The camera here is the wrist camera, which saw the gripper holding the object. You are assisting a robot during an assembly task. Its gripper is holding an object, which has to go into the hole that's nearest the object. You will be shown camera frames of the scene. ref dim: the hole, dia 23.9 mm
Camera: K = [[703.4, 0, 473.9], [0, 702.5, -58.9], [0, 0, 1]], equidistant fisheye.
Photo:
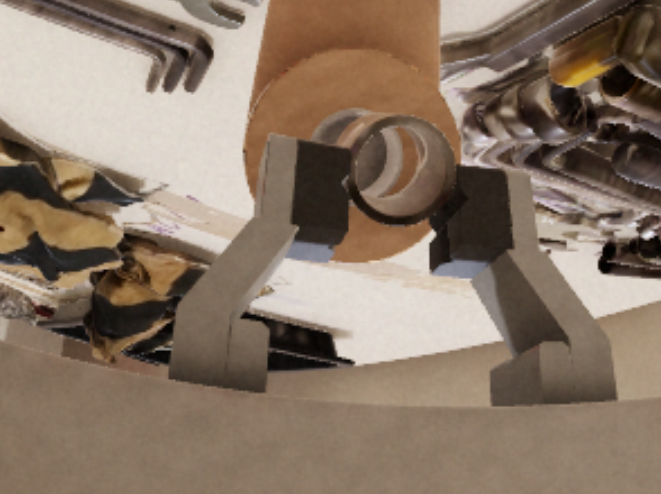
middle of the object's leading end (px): (380, 159)
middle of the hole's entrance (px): (355, 157)
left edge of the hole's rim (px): (309, 156)
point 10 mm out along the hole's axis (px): (362, 160)
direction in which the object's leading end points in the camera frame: [-0.27, 0.22, 0.94]
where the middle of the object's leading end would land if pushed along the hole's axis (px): (353, 149)
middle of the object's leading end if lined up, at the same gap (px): (382, 168)
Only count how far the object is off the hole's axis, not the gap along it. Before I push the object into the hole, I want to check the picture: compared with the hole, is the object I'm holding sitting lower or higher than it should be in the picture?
higher
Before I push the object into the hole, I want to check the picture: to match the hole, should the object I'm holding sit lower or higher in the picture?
lower
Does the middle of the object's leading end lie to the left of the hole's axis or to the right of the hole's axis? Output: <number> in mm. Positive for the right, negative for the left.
0
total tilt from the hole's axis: 3 deg
